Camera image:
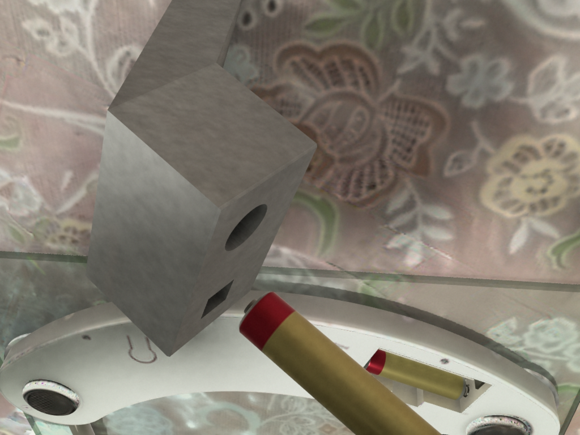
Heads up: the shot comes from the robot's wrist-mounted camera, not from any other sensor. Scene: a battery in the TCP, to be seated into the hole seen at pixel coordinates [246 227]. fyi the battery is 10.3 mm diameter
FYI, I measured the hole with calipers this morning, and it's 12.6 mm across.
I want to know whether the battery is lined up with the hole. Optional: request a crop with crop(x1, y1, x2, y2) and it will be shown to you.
crop(80, 75, 440, 435)
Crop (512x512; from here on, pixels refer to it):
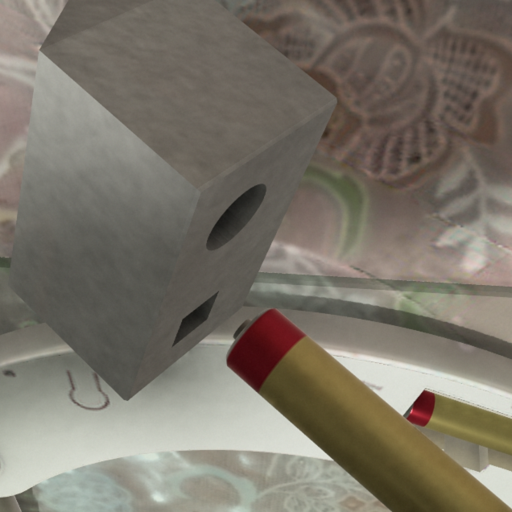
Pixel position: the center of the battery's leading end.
(241, 328)
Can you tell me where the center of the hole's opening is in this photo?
(236, 217)
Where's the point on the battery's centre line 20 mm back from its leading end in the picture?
(353, 424)
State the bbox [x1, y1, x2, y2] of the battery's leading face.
[218, 301, 263, 354]
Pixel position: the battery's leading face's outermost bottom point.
(218, 354)
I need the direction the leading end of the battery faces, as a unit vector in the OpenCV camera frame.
[-0.76, -0.61, 0.24]
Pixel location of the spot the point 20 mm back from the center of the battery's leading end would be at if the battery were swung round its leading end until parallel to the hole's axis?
(350, 428)
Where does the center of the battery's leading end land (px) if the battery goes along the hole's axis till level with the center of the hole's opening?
(177, 270)
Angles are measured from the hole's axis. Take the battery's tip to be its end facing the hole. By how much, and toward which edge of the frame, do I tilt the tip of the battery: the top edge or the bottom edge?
1.5° toward the top edge
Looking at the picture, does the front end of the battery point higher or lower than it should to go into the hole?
lower
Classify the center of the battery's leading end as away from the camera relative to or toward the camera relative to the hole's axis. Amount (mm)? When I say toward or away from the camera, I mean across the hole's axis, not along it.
4.1 mm toward
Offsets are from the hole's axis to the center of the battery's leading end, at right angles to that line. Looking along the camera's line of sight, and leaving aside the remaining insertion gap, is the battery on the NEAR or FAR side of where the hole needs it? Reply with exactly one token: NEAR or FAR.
NEAR
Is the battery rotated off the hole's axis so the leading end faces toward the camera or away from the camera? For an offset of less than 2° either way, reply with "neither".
neither
